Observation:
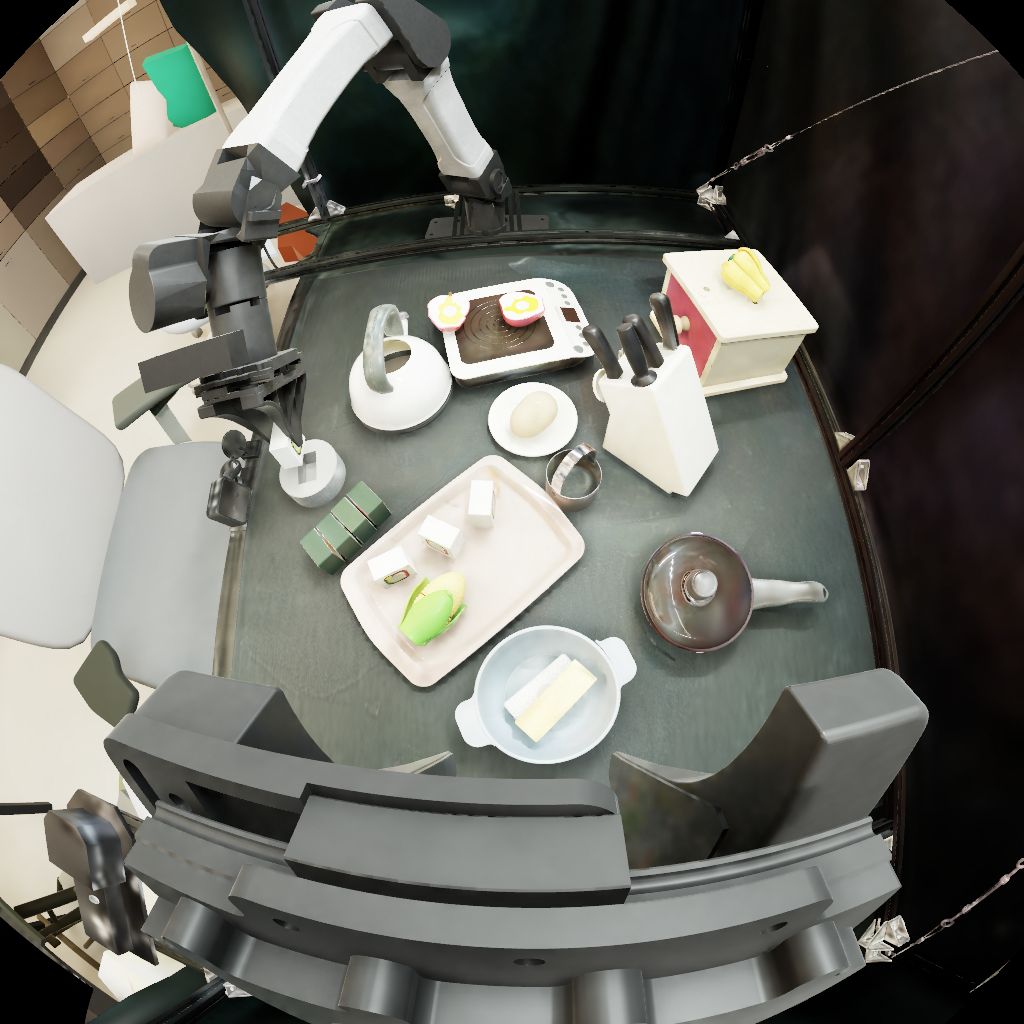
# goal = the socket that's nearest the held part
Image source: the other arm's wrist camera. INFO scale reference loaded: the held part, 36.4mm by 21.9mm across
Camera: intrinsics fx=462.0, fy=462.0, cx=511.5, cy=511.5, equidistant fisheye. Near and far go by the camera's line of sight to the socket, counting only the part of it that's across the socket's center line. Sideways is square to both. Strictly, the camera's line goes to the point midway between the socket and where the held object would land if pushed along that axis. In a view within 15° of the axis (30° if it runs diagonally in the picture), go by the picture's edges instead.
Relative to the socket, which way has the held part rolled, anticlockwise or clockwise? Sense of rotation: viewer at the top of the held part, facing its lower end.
clockwise
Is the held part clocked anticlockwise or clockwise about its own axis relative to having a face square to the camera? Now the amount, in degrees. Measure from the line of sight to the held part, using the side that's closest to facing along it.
clockwise, 35.2 deg
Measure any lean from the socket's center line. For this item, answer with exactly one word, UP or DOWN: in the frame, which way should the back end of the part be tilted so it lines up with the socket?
DOWN
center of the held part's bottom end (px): x=295, y=453
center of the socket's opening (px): x=307, y=467
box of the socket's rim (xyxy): [298, 450, 316, 484]
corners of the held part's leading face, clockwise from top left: x=288, y=441, x=305, y=437, x=302, y=465, x=284, y=469
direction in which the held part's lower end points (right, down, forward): [0.05, 0.44, 0.90]
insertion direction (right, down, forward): [0.05, 0.38, 0.92]
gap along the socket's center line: 31.1 mm
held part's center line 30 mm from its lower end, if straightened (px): x=282, y=439
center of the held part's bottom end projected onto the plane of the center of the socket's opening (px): x=307, y=466
